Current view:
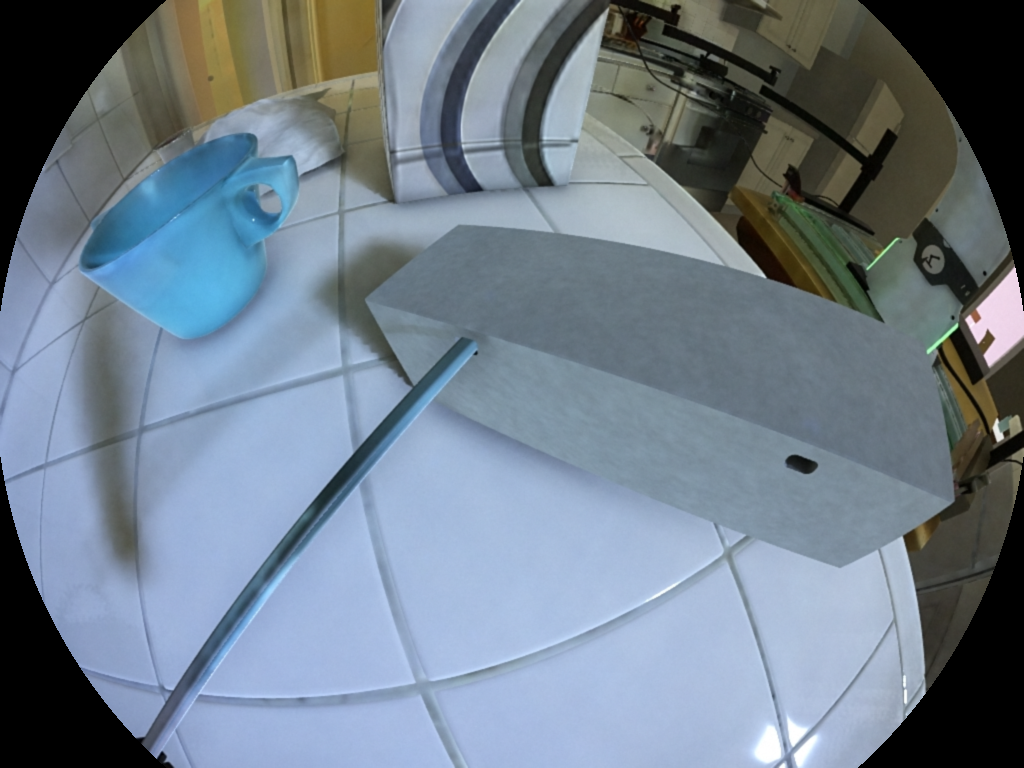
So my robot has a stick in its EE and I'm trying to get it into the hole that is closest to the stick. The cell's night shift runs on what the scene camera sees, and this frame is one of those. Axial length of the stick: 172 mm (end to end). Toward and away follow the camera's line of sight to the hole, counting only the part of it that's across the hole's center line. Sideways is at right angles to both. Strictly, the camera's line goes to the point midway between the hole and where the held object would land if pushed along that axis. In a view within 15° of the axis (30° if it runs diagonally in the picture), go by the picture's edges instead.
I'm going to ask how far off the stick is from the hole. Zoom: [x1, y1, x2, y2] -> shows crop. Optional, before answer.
[360, 280, 520, 440]
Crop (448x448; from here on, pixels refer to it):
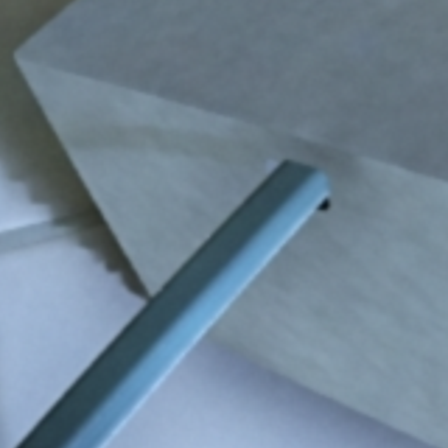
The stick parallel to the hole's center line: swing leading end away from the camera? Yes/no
No
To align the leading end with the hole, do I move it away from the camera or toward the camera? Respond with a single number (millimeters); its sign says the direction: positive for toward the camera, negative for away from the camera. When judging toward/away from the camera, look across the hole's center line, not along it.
-6
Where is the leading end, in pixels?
[306, 177]
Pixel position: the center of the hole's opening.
[297, 185]
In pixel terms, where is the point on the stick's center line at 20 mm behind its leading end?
[127, 370]
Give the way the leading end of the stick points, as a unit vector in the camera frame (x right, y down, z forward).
[0.53, -0.68, 0.51]
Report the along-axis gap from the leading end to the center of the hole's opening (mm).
2 mm
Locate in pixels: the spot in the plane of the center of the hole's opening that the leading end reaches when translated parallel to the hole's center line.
[321, 159]
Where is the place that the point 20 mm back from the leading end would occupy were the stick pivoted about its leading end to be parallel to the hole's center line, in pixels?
[129, 377]
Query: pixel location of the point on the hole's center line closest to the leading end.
[282, 201]
